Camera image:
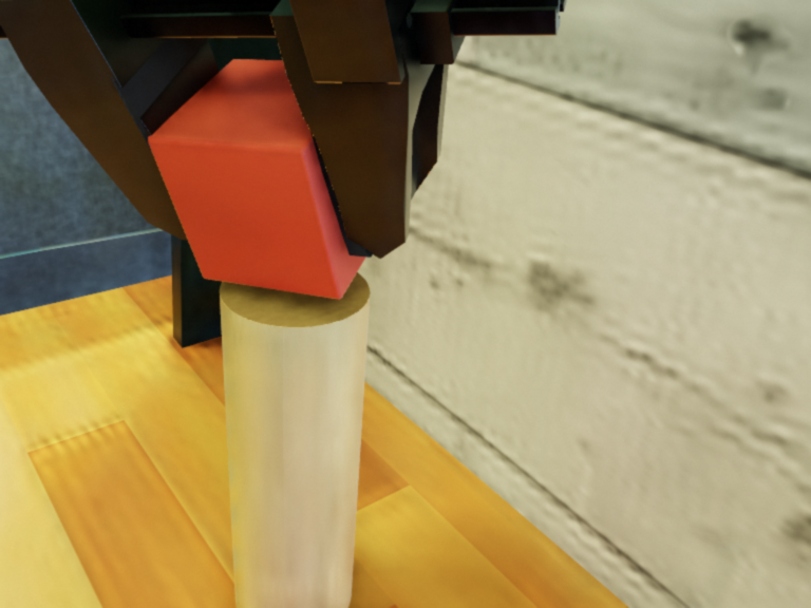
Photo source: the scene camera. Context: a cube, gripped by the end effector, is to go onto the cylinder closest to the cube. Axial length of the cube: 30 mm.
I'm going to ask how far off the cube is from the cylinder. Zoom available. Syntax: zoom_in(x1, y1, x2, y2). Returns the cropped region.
zoom_in(90, 0, 490, 400)
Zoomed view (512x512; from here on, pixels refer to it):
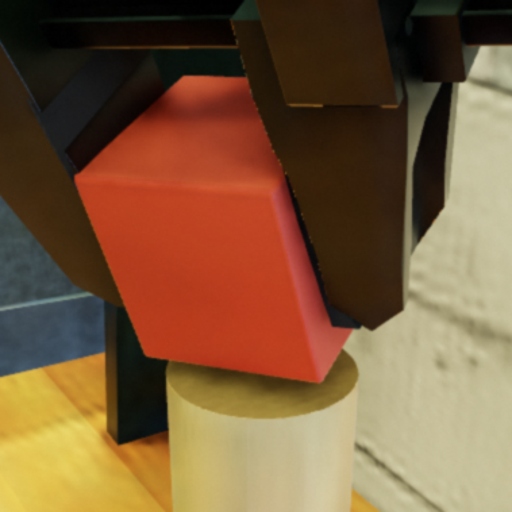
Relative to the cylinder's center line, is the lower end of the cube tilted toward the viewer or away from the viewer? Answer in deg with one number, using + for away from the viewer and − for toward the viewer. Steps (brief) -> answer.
If it were straight, the cube would be seen about 65° from end-on
It's seen about 54° from end-on
Its back end leans 65 - 54 = 11° toward the viewer, so its lower end points away from the viewer
Answer: 11
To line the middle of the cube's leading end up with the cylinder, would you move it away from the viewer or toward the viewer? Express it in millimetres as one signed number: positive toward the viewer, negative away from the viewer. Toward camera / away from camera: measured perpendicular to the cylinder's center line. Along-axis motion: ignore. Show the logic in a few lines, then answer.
Lower end at (274, 308), cylinder at (263, 369)
Gap along the axis ≈ 8.0 mm
Pushed straight on, it lands at (273, 354)
Its miss has a component of 14.7 px away from the viewer
Scale that way ≈ 3.04 px/mm
Offset = 14.7 / 3.04 = 4.8 mm
Answer: 4.8
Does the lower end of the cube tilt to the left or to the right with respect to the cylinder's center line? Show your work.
Lower end at (274, 308)
30 mm back along its center line: (222, 130)
If it were straight, that would be at (276, 110)
The difference has a component of 53.1 px to the left
At about 7.52 px/mm, that's 53.1 / 7.52 = 7.1 mm
Its back end leans asin(7.1 / 30) = 14° that way, so its lower end points to the right
Answer: right
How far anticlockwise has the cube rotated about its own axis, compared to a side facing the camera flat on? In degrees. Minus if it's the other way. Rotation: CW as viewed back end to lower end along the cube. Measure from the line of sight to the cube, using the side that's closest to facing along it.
-36
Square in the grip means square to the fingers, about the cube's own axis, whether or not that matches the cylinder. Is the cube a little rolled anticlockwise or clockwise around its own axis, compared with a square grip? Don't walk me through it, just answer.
clockwise
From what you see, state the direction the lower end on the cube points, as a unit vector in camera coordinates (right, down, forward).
[0.14, 0.73, 0.67]
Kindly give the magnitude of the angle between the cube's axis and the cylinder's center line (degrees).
18°
